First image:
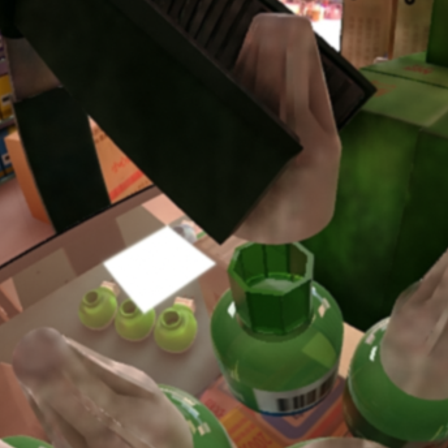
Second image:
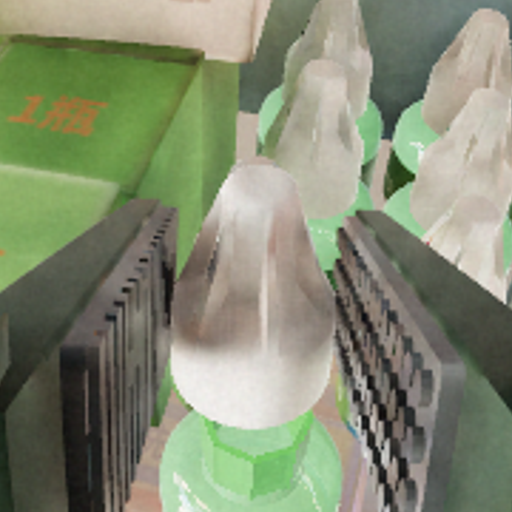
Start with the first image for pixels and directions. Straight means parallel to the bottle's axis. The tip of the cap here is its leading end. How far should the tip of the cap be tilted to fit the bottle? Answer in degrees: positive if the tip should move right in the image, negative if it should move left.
+3°

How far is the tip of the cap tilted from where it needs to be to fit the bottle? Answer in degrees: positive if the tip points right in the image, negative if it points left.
-3°

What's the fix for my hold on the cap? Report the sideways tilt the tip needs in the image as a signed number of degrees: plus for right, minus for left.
3°

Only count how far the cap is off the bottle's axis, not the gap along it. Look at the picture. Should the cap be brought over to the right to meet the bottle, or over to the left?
left

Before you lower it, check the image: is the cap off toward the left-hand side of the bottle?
No

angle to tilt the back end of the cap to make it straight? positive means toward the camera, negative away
-2°

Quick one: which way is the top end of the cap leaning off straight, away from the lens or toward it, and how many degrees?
Toward the lens, 2°

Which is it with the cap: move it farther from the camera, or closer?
Move it closer to the camera, 1.6 mm.
